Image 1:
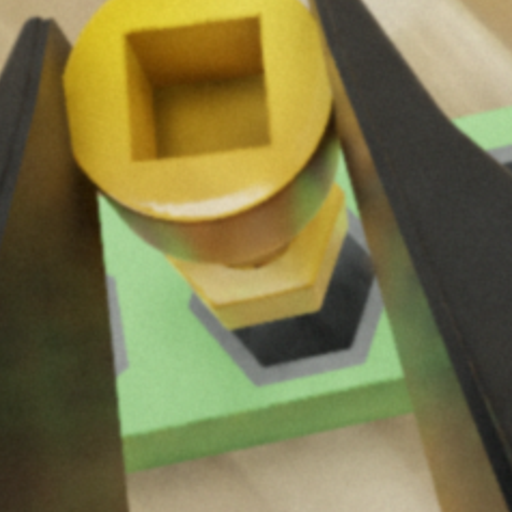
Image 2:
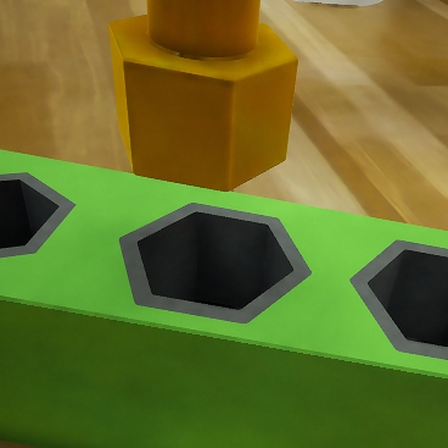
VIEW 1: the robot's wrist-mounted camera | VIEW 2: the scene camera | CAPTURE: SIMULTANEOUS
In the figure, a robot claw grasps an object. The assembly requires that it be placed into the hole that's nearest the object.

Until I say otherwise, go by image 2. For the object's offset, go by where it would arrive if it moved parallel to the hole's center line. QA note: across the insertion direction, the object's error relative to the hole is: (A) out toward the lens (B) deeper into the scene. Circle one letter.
B

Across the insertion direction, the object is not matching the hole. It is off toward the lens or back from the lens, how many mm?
Back from the lens, 2.0 mm.

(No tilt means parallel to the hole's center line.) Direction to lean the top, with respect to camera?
Away from the camera.

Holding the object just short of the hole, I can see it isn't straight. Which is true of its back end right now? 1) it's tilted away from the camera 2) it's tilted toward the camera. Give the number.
2

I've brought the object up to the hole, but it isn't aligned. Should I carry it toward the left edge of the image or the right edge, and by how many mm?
The right edge, 2.8 mm

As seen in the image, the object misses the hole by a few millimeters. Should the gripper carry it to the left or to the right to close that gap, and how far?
To the right, 2.8 mm

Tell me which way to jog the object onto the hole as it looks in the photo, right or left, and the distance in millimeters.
Right, 2.8 millimeters
